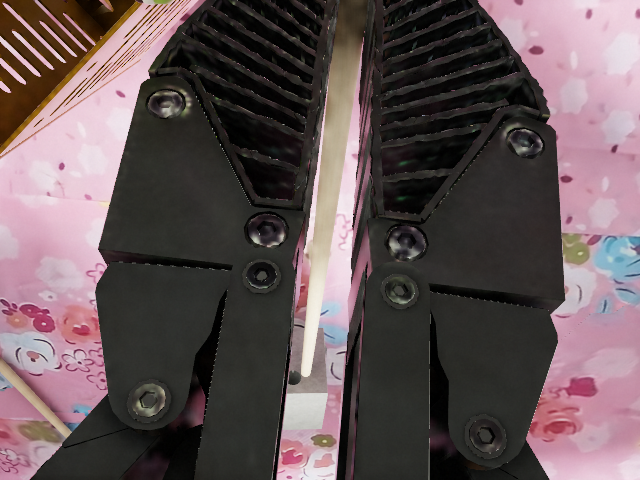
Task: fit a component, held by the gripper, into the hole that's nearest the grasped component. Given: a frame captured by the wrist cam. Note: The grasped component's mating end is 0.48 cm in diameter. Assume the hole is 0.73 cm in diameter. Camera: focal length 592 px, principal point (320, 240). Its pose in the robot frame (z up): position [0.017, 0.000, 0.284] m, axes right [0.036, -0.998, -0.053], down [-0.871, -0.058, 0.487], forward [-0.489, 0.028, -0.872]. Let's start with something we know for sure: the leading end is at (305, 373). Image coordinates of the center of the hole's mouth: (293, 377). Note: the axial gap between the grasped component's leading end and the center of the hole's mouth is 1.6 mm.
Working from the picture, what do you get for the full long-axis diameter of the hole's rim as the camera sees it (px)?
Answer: 16 px
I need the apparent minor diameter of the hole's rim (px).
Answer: 15 px
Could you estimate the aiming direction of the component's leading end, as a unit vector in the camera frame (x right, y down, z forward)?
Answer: [-0.07, 0.58, 0.81]
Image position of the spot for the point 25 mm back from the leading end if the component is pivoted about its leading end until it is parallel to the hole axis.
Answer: (308, 346)
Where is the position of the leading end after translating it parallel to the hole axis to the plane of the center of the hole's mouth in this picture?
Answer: (305, 374)
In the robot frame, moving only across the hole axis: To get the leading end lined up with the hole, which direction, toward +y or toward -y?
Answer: +y
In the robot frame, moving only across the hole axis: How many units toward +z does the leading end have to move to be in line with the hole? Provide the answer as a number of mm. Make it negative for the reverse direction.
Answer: 1.9
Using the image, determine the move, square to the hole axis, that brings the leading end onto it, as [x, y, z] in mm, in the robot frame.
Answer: [-0.4, 5.5, 1.9]
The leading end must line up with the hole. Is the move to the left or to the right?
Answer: Left
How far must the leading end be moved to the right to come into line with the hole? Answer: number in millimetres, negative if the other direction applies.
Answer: -5.5
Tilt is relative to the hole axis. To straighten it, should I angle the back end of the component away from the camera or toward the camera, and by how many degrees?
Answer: Away from the camera, 4 degrees
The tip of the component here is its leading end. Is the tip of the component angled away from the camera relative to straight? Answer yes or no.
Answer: yes
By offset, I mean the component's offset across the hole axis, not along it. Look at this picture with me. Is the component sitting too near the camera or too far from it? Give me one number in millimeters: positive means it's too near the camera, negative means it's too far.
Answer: -1.9 mm
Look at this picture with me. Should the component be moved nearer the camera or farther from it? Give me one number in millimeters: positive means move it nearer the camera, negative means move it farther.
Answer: +1.9 mm
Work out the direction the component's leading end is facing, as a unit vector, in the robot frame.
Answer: [-0.91, 0.06, -0.42]
